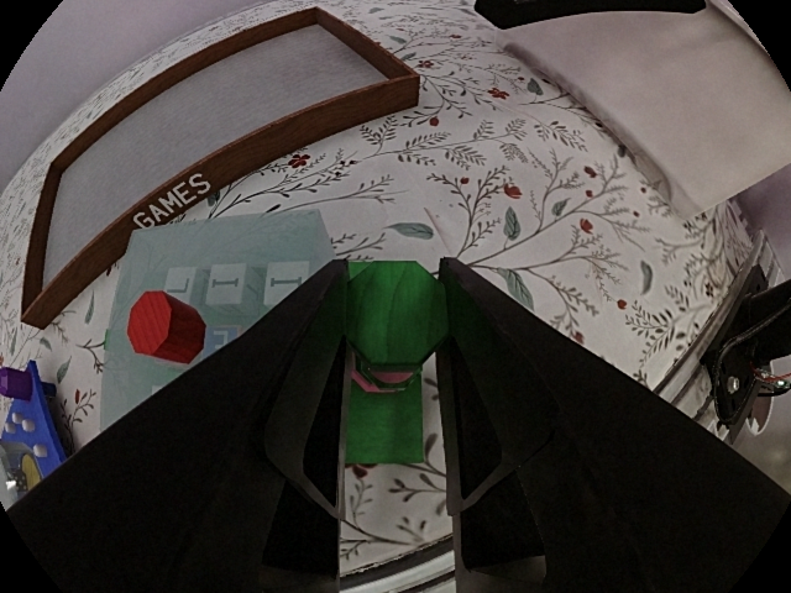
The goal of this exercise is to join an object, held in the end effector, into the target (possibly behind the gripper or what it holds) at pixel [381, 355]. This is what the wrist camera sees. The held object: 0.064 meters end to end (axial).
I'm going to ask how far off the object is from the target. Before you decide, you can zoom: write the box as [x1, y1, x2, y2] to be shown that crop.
[320, 280, 490, 450]
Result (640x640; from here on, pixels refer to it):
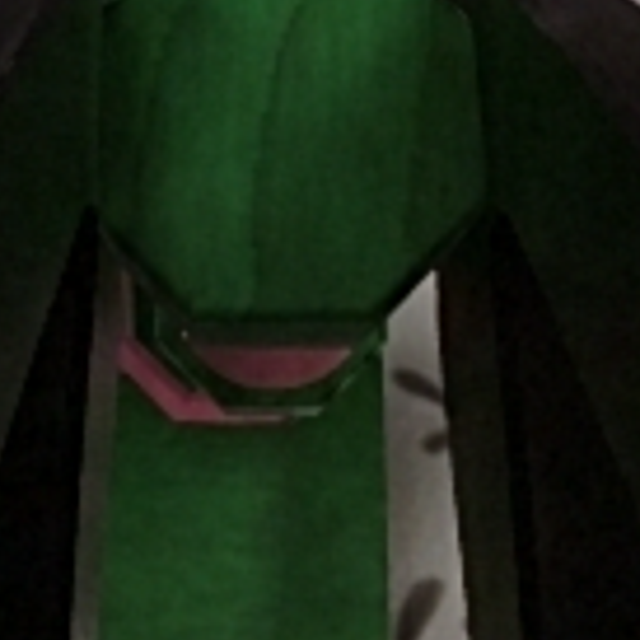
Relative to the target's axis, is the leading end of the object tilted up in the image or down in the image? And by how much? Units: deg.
4° down
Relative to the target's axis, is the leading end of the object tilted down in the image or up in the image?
Down
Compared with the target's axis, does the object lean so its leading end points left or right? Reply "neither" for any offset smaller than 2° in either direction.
neither
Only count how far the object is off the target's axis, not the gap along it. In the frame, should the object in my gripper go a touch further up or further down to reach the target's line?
up
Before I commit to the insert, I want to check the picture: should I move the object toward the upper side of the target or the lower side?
Move it toward the upper side in the picture.
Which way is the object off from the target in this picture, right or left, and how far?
Right, 4.5 mm
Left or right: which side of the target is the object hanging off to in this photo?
right
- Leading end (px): [271, 311]
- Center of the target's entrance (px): [232, 285]
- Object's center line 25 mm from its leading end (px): [274, 262]
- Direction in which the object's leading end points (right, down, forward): [-0.02, 0.37, 0.93]
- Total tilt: 4°
